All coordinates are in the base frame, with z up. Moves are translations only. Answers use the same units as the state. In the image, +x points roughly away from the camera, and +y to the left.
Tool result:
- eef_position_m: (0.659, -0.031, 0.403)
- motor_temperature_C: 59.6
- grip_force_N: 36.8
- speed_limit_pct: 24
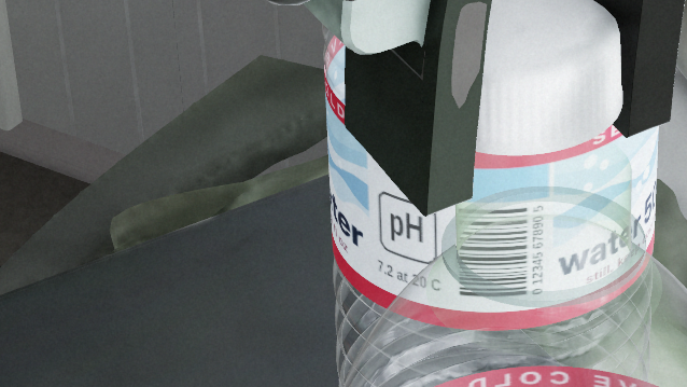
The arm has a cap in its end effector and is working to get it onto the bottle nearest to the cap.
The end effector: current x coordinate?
0.659 m

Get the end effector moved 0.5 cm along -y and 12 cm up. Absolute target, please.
(0.659, -0.036, 0.523)
